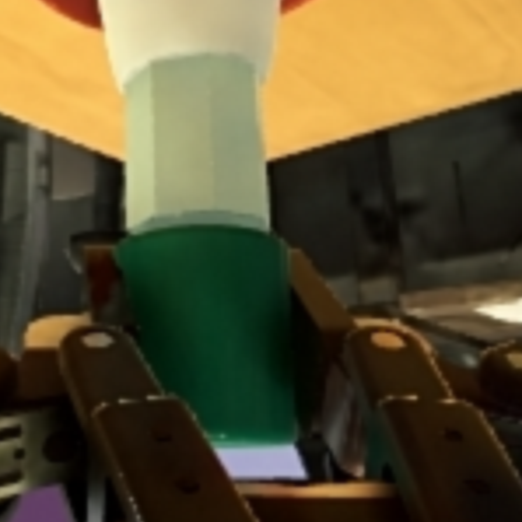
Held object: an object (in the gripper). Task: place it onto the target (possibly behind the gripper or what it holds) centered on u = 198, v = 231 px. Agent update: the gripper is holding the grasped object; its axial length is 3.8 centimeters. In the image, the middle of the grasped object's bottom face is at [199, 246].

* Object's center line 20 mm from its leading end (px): [202, 347]
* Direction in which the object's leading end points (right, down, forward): [0.03, -0.96, 0.29]
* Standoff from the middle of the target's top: 3.8 mm
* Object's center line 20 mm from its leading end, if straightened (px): [204, 347]
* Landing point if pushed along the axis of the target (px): [198, 228]

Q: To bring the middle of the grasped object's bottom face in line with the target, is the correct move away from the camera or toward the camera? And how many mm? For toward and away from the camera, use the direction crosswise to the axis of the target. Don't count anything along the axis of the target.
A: Unclear from this view: probably between 2.0 mm toward and 9.0 mm away. I'd look again from closer, or from another side.

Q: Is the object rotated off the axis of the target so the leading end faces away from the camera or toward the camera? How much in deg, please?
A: 1.1° away

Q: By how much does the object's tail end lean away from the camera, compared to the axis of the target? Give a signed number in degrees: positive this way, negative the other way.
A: -1.1
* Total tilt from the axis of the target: 1.6°
